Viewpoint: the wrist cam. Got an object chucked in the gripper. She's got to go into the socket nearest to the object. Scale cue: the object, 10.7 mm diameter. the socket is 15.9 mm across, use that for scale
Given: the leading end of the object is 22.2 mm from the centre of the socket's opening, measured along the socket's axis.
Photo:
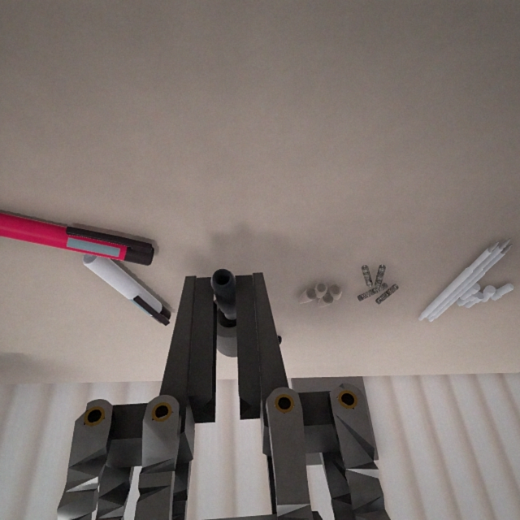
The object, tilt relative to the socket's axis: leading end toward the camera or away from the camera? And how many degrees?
9° away

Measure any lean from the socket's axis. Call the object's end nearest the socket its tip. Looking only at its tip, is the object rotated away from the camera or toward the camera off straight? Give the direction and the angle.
Away from the camera, 9°

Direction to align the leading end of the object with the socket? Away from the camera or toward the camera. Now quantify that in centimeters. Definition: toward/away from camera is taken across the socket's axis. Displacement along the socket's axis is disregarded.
0.95 cm away

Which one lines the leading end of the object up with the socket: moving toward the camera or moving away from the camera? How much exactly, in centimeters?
0.95 cm away

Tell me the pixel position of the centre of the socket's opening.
(229, 315)

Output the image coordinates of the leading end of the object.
(232, 312)

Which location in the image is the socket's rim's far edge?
(227, 303)

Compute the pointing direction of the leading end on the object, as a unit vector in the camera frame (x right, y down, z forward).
[0.01, 0.41, 0.91]

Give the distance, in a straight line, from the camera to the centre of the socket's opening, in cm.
22.6 cm

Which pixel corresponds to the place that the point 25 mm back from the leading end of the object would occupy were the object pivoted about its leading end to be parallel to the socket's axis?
(227, 289)

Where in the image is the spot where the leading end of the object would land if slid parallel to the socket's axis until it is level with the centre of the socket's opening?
(235, 329)
